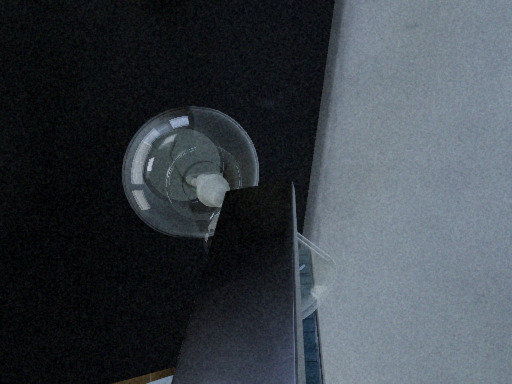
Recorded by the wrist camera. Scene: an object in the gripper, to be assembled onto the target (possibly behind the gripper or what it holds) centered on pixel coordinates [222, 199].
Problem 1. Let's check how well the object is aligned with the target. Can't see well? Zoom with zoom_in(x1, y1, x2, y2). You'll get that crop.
zoom_in(190, 160, 310, 280)
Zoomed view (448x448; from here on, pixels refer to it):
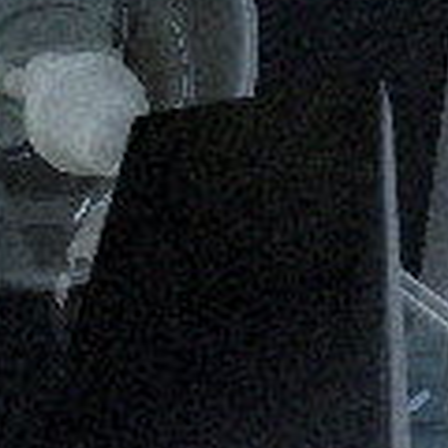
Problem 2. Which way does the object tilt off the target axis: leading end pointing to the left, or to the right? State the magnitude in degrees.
Left, 12°
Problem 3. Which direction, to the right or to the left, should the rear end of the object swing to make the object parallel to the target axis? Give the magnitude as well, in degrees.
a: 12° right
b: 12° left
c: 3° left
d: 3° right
b
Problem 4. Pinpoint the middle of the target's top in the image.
(122, 145)
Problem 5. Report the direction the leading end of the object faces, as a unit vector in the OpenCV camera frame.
[-0.57, -0.40, 0.71]
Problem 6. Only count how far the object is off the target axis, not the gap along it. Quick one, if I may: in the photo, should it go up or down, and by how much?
Up, 4.6 mm
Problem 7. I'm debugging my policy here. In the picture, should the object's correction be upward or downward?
Upward
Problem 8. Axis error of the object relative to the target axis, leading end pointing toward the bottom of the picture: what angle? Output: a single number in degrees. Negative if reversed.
-11
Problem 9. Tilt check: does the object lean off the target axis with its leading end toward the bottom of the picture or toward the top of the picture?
Up
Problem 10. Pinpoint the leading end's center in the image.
(190, 250)
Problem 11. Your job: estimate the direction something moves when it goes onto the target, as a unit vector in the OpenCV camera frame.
[-0.41, -0.24, 0.88]
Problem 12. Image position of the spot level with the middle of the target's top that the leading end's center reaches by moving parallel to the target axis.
(119, 179)
